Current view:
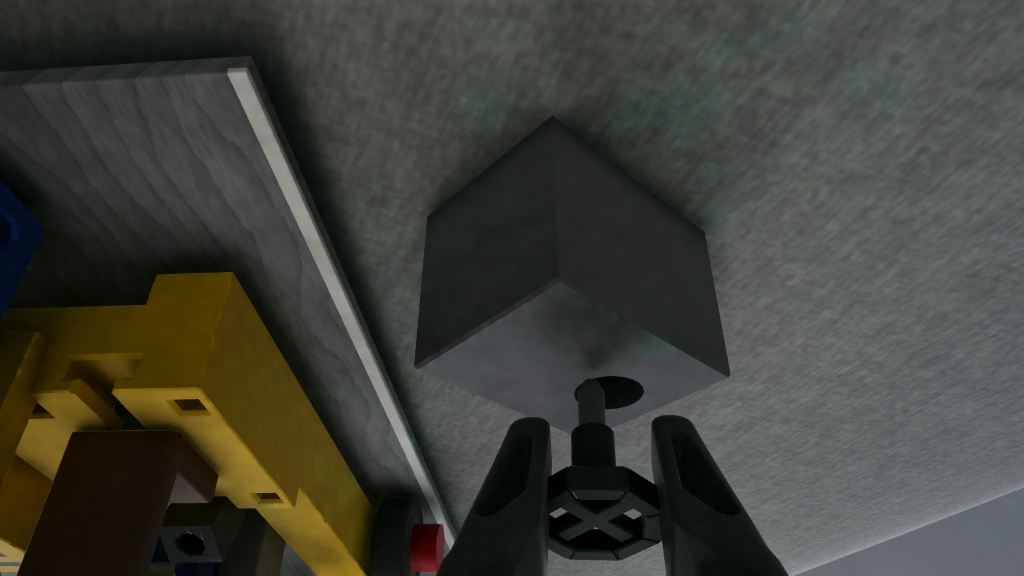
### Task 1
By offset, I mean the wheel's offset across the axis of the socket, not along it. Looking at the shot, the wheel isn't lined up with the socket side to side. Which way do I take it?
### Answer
Right

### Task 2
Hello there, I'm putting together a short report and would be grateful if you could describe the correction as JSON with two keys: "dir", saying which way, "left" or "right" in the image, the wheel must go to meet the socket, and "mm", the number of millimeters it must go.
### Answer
{"dir": "right", "mm": 3}

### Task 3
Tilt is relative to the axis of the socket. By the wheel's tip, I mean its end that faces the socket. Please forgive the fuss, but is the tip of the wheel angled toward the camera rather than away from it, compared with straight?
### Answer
No

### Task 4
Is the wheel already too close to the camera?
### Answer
Yes

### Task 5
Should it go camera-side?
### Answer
No.

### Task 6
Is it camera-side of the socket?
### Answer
Yes.
